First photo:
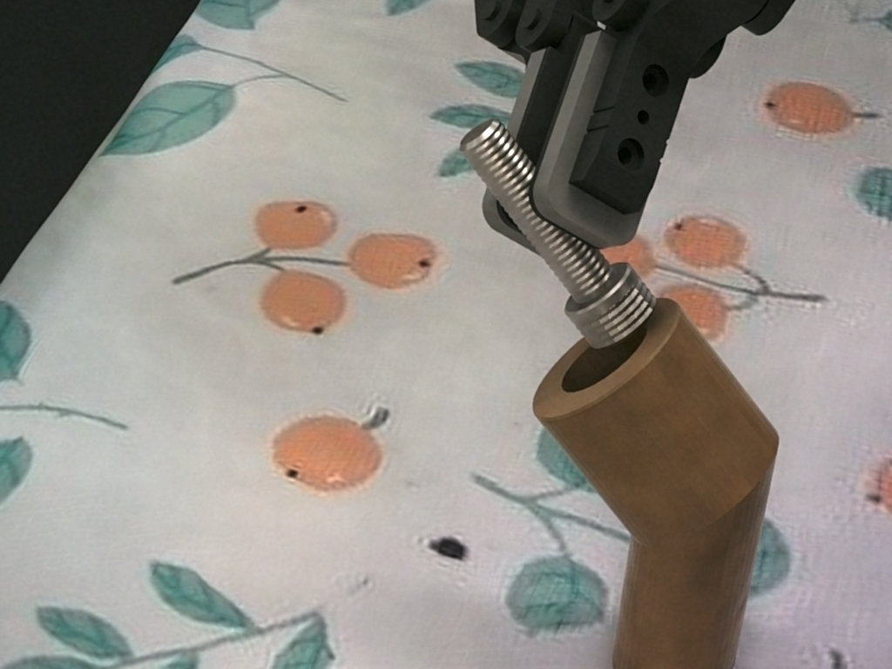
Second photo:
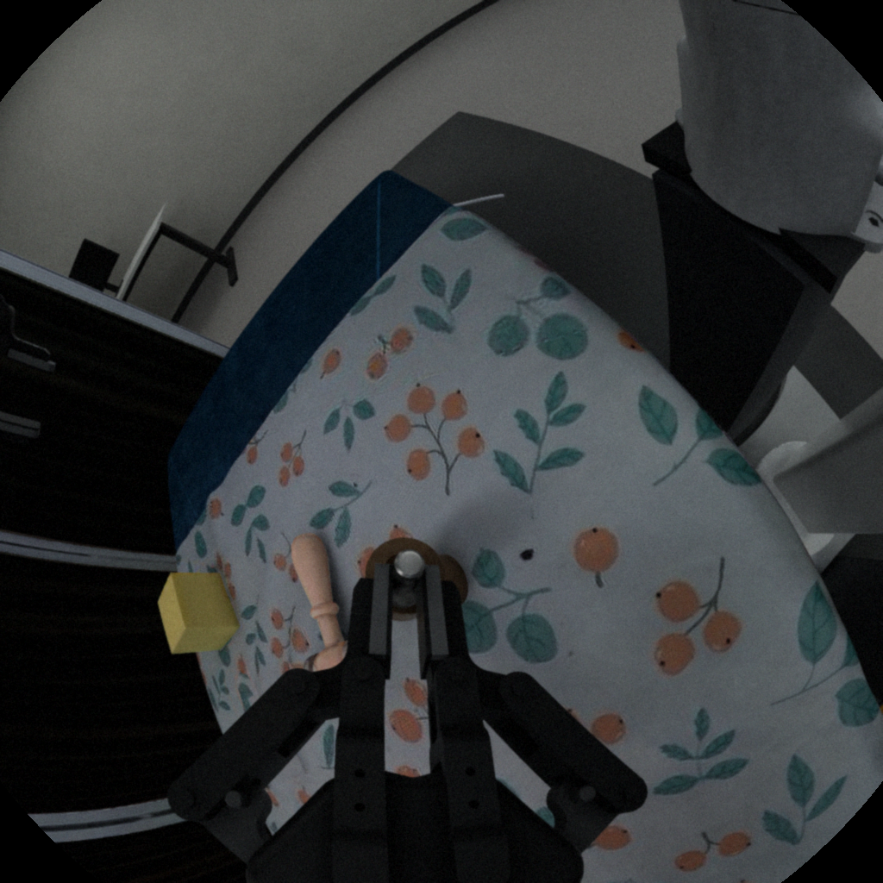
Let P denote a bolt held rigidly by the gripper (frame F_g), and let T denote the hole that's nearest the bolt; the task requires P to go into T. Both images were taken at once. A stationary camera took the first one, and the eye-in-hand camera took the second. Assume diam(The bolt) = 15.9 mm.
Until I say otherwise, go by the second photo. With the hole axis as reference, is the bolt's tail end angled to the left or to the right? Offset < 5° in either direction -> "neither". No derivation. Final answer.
neither
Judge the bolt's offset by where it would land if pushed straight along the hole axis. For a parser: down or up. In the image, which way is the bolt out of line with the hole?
down
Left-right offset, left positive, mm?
1.2 mm
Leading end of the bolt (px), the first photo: [625, 325]
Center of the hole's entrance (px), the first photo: [604, 356]
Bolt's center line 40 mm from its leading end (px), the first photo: [505, 169]
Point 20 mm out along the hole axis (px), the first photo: [543, 280]
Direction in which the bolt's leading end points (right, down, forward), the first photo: [0.59, 0.74, 0.30]
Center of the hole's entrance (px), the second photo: [405, 574]
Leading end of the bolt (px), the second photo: [402, 590]
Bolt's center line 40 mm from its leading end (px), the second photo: [408, 569]
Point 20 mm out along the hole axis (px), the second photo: [409, 563]
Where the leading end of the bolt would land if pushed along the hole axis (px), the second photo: [402, 591]
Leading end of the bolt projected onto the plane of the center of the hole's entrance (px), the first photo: [629, 330]
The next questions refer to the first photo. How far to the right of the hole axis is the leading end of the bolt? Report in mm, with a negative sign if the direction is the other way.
7.1
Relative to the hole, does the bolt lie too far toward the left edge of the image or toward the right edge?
It lies too far toward the right edge.
